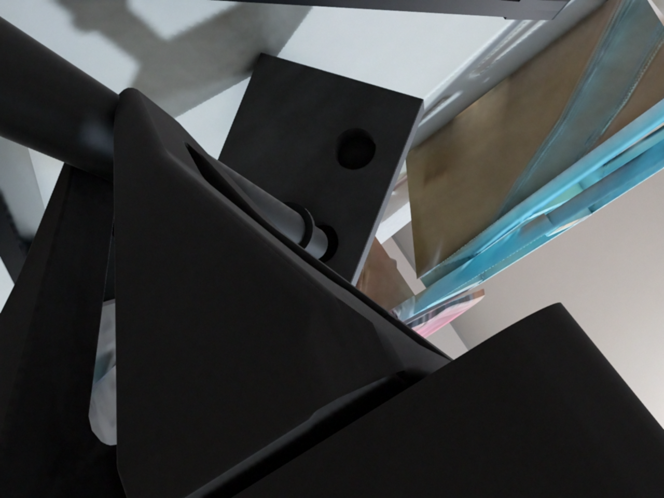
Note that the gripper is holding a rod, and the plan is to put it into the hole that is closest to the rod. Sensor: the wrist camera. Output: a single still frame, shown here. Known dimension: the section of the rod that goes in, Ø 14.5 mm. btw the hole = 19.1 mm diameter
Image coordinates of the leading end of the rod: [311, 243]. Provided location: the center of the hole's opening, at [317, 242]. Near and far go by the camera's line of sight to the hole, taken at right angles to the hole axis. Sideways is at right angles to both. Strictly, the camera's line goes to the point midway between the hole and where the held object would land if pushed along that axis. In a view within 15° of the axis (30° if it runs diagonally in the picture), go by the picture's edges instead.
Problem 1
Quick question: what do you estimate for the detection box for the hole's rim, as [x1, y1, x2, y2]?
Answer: [296, 221, 338, 264]
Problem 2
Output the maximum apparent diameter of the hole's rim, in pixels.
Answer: 43
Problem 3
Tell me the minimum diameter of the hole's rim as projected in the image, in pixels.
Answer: 41
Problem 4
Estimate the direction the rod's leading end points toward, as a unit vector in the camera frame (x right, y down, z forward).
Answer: [0.29, 0.16, 0.94]
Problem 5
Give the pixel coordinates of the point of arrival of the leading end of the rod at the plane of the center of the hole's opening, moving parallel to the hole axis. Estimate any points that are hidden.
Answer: [315, 245]
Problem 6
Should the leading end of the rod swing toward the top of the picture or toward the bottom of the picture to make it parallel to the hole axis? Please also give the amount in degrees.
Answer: 1° up
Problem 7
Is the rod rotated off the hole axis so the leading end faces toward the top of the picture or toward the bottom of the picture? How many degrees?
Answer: 1° down
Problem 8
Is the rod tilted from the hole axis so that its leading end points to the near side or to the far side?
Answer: Near side
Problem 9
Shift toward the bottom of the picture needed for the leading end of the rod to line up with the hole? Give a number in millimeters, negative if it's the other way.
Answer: -1.6
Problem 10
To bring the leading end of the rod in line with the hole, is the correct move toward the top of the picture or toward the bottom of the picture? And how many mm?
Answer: 1.6 mm up
